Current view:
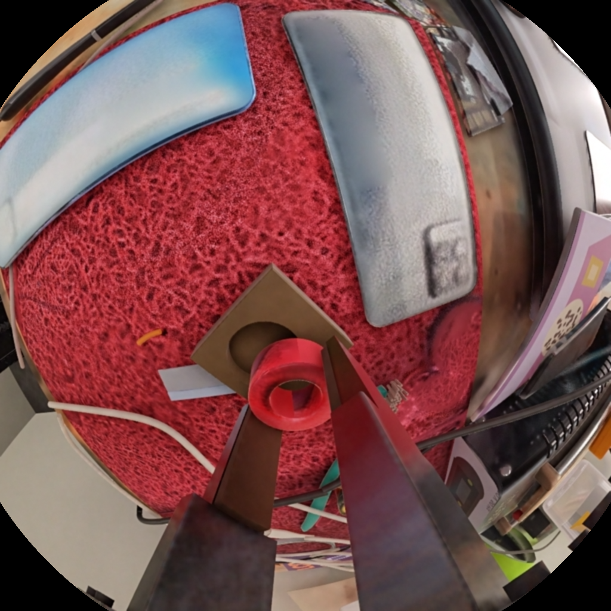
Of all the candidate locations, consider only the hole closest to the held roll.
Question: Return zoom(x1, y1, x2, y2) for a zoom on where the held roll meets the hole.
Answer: zoom(190, 240, 440, 490)
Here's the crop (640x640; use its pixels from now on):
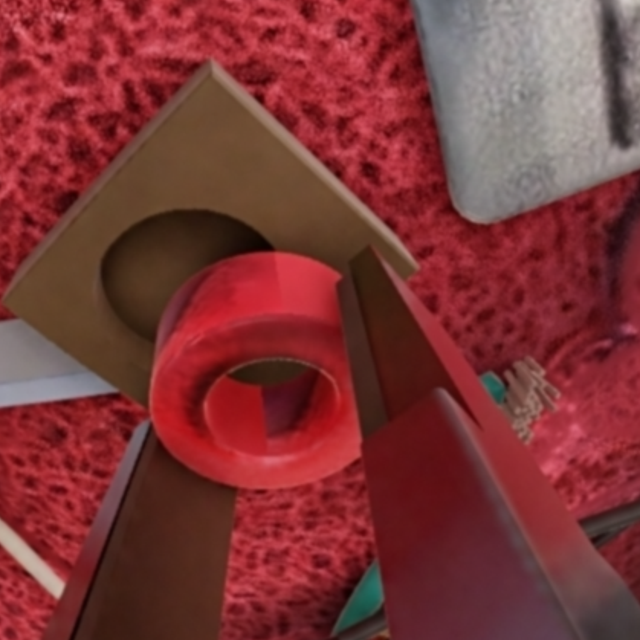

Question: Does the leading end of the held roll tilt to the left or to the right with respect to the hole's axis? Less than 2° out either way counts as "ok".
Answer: Right

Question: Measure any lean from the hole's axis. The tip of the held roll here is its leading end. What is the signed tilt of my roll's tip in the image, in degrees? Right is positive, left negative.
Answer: 2.7°

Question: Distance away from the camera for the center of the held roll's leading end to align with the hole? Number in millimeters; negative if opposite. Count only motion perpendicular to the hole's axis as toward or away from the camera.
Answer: -1.4

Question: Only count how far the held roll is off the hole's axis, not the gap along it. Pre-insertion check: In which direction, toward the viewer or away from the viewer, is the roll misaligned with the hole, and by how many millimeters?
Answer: Away from the viewer, 1.4 mm

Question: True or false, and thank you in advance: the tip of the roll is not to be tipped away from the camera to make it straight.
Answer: False
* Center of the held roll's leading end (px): x=264, y=342
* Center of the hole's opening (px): x=191, y=300
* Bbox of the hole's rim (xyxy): [93, 208, 289, 380]
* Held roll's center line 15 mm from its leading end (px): x=273, y=412
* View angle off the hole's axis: 29.3°
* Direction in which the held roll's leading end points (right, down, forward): [-0.11, -0.37, 0.92]
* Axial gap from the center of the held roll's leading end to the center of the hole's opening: 11.9 mm
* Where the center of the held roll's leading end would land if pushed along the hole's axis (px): x=256, y=302
